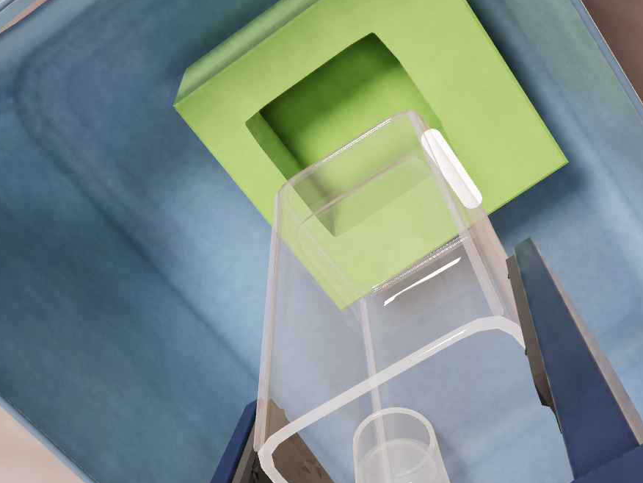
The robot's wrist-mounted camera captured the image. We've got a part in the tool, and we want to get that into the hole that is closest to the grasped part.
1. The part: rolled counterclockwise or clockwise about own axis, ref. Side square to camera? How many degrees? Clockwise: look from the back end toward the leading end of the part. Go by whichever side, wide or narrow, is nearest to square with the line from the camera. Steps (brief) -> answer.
Across its leading end, its midline runs from (315, 247) to (454, 163)
Square to the camera, that would run from (303, 225) to (464, 187)
So it's rolled about 21° counterclockwise
Final answer: Counterclockwise, 21°

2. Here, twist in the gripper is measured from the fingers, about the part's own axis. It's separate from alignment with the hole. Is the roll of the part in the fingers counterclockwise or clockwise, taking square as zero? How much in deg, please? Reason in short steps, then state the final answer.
Across its leading end, its midline runs from (315, 247) to (454, 163)
Square in the fingers, that would run from (316, 248) to (454, 162)
So it's rolled about 1° clockwise
Final answer: Clockwise, 1°

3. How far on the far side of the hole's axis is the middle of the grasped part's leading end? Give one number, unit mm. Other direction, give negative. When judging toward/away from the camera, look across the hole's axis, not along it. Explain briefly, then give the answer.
Leading end at (384, 206), hole at (354, 138)
Gap along the axis ≈ 33.5 mm
Pushed straight in, it lands at (372, 161)
Its miss has a component of 26.2 px to the far side
Scale that way ≈ 3.41 px/mm
Offset = 26.2 / 3.41 = 7.7 mm
Final answer: 7.7

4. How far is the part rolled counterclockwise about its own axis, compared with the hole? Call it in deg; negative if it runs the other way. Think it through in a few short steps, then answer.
Across its leading end, its midline runs from (315, 247) to (454, 163)
Matched to the hole, that would run from (316, 249) to (453, 161)
So it's rolled about 1° clockwise
Final answer: -1

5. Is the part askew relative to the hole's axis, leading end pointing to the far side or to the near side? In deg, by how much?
Near side, 7°

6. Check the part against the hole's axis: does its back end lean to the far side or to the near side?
Far side

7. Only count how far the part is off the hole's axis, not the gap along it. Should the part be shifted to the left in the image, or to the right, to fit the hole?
It should be shifted to the left.

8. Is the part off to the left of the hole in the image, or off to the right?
It's off to the right.
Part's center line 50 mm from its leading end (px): (412, 325)
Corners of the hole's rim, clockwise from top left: (241, 122), (375, 26), (463, 154), (334, 240)
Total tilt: 7°
